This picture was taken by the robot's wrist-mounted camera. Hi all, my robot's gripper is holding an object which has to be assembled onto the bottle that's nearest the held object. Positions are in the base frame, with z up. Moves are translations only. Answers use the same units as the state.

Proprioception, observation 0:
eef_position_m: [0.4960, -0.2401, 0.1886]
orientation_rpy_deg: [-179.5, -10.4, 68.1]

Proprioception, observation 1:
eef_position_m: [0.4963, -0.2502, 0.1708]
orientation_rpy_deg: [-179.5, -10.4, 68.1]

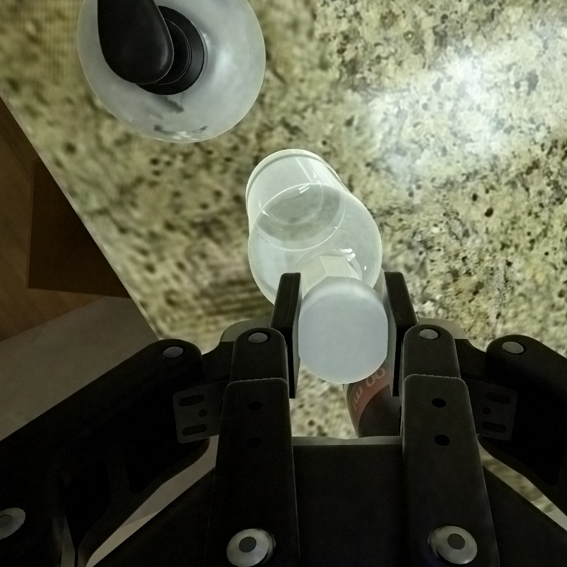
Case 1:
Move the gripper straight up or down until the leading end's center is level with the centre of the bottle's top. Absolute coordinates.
[0.4963, -0.2502, 0.1540]
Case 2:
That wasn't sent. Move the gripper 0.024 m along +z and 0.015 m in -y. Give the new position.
[0.4963, -0.2652, 0.1948]
